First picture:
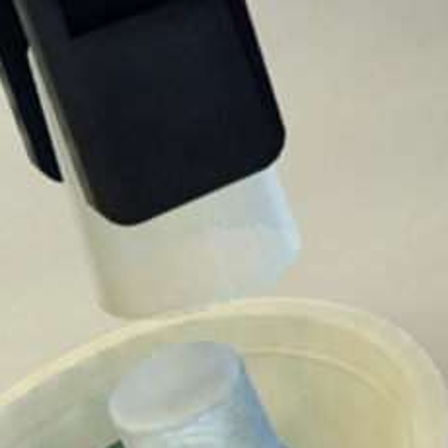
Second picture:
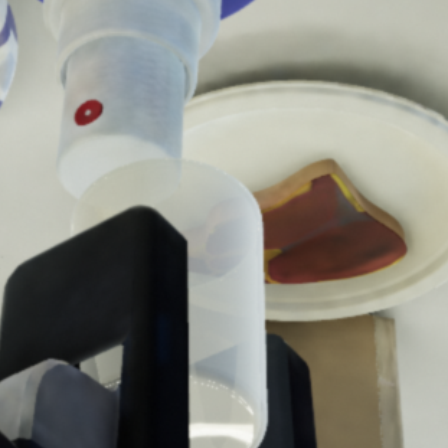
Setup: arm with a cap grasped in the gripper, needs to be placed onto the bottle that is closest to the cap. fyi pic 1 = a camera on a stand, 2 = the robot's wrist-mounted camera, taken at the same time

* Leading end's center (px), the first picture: (198, 271)
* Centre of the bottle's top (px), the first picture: (172, 382)
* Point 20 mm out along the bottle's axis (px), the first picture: (105, 248)
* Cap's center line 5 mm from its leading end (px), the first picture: (186, 232)
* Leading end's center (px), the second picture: (166, 228)
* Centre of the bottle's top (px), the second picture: (118, 175)
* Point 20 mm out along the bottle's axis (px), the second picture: (106, 300)
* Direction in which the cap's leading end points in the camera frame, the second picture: [0.00, -0.68, 0.74]
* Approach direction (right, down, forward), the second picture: [0.06, -0.79, 0.61]
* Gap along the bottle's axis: 12 mm
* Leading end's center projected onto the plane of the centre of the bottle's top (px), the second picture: (170, 157)
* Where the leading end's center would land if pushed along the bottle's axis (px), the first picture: (234, 348)
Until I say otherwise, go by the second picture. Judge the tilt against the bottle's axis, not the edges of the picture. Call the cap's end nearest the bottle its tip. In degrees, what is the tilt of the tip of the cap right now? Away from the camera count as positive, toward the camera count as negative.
+10°
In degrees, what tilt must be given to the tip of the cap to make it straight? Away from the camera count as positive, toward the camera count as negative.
-10°
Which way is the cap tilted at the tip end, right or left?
Left
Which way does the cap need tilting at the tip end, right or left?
Right
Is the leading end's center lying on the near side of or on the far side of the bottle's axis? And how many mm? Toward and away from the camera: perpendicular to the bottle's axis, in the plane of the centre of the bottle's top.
5 mm to the near side
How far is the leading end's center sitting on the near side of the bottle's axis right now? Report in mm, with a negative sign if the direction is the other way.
+5
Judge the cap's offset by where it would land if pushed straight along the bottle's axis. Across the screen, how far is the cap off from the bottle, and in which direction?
7 mm to the right
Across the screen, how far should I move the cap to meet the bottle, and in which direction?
7 mm to the left
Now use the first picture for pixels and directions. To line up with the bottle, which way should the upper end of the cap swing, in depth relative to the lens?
Toward the lens
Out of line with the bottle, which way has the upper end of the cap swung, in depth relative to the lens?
Away from the lens
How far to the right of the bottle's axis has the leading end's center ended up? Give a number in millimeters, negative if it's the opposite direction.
+8
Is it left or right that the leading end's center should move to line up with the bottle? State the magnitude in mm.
8 mm left
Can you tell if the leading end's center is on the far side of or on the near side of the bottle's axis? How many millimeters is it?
1 mm to the far side
